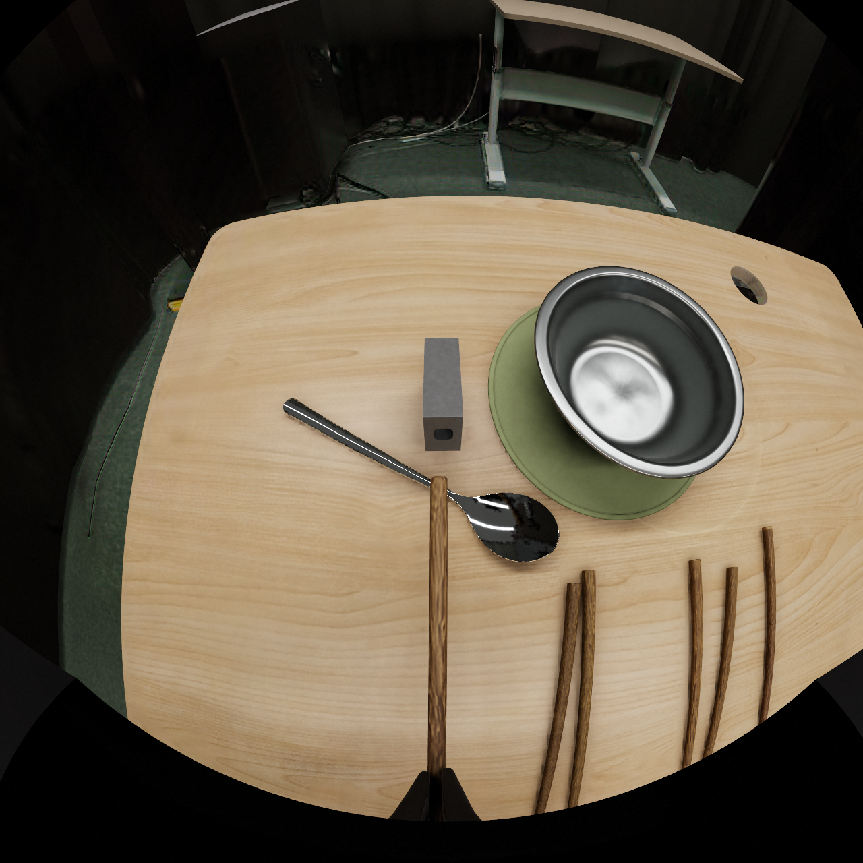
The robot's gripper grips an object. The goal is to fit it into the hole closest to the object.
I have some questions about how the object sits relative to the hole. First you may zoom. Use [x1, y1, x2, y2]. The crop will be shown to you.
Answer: [330, 400, 490, 560]
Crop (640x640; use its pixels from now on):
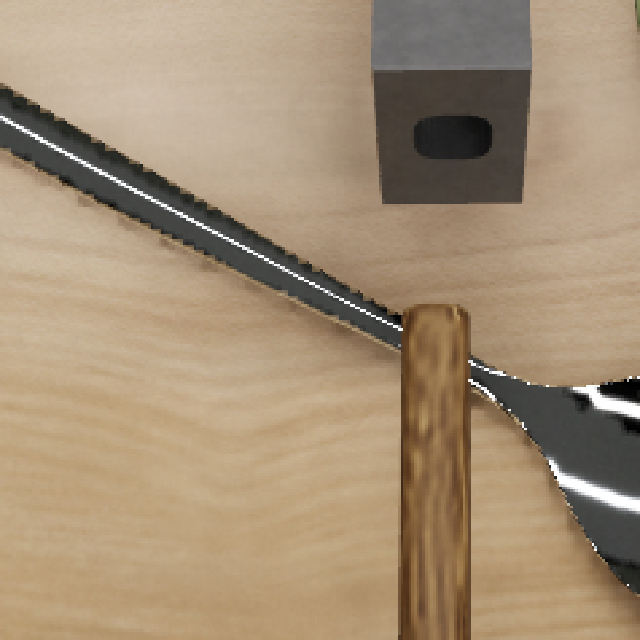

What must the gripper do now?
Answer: Shift the object 2 mm to the right and 4 mm further from the camera. Then guide it straight in.
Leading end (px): (435, 315)
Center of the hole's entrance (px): (453, 137)
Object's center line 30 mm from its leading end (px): (434, 582)
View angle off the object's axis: 63°
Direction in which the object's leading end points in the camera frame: [0.01, -0.82, 0.57]
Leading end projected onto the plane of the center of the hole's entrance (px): (434, 119)
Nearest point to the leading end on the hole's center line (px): (455, 332)
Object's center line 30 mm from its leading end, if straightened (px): (436, 582)
